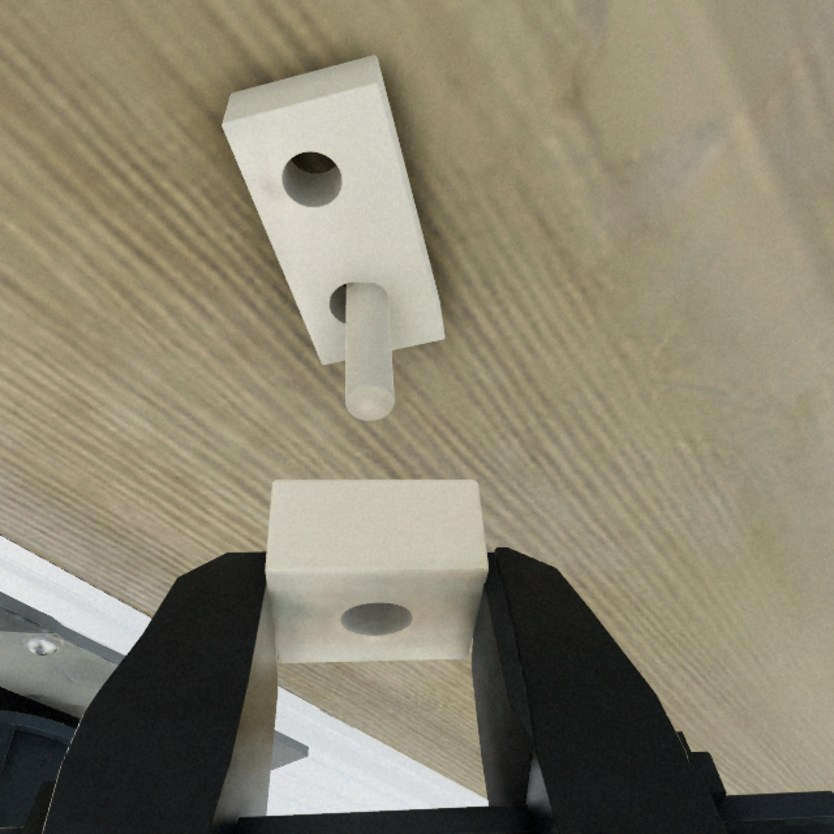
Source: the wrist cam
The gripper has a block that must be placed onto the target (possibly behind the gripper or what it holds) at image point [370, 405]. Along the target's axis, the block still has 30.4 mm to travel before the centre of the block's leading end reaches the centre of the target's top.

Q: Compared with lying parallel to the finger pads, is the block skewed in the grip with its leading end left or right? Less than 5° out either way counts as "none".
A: none
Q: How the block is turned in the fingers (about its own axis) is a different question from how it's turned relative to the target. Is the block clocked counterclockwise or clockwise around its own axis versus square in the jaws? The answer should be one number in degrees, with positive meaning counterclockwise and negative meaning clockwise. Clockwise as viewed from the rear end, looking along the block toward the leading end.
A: -2
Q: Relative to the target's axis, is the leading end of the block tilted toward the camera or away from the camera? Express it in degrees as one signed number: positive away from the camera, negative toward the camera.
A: -6
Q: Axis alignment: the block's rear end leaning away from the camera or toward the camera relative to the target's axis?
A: Away
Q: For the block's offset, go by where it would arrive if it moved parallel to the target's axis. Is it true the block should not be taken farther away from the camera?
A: No
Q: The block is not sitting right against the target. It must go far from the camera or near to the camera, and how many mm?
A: Far from the camera, by 0.8 mm.
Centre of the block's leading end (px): (374, 531)
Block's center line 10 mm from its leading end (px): (375, 588)
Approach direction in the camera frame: [-0.06, -0.69, 0.73]
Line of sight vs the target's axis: 42°
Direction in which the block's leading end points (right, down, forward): [-0.05, -0.76, 0.65]
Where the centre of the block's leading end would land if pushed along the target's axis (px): (370, 402)
